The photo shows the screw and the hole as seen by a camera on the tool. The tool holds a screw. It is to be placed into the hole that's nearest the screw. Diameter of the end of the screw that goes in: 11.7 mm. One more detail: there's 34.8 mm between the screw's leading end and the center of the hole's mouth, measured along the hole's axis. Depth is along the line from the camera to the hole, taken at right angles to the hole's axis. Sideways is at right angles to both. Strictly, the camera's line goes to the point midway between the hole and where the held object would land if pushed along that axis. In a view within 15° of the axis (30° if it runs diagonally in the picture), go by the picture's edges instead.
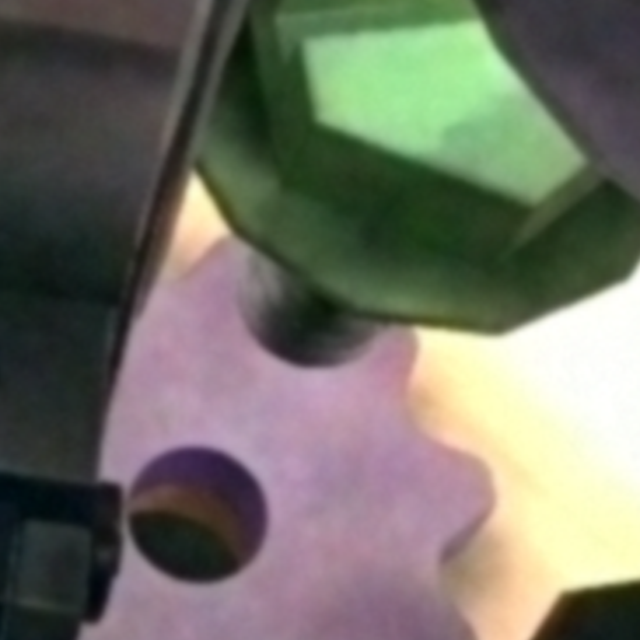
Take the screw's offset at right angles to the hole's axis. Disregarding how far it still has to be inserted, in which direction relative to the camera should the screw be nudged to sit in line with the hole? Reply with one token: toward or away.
toward

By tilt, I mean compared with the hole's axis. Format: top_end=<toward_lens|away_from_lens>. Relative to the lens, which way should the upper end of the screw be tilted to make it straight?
top_end=away_from_lens

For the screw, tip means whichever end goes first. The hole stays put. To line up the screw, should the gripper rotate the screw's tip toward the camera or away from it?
Rotate the tip 6° toward the camera.
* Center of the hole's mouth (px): [197, 513]
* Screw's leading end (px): [304, 299]
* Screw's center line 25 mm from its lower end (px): [369, 183]
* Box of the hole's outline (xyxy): [127, 446, 267, 582]
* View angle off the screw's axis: 21°
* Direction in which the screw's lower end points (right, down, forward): [-0.24, 0.44, 0.86]
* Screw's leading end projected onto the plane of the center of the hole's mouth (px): [216, 470]
